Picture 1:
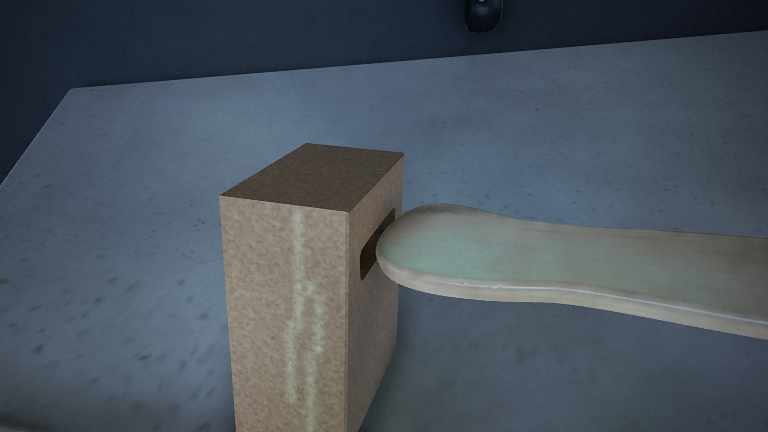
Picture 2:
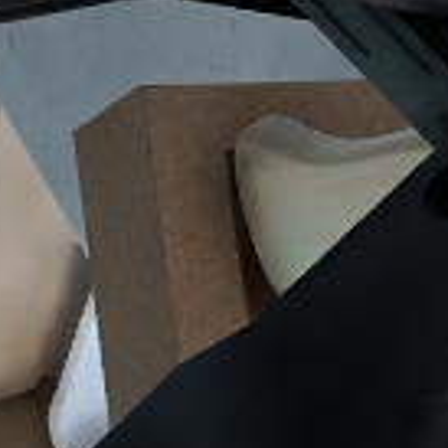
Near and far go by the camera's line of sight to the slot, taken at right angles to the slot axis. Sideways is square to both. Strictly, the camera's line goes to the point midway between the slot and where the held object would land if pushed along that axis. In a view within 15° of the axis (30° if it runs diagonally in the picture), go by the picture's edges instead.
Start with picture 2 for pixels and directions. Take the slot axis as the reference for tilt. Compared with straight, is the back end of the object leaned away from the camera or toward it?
Toward the camera

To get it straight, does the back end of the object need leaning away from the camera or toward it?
Away from the camera

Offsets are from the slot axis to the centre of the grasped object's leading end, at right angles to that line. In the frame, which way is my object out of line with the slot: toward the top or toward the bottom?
top

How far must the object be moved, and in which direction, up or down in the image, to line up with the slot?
2.7 mm down

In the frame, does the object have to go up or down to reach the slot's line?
It has to go down in the frame.

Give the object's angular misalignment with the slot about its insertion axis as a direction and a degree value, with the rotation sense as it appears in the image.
anticlockwise 14.5 deg

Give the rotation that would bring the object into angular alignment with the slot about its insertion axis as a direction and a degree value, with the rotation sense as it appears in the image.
clockwise 14.5 deg

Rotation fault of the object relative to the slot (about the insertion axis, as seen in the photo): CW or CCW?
CCW

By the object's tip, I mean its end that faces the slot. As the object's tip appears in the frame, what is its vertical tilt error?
Tip tilted up
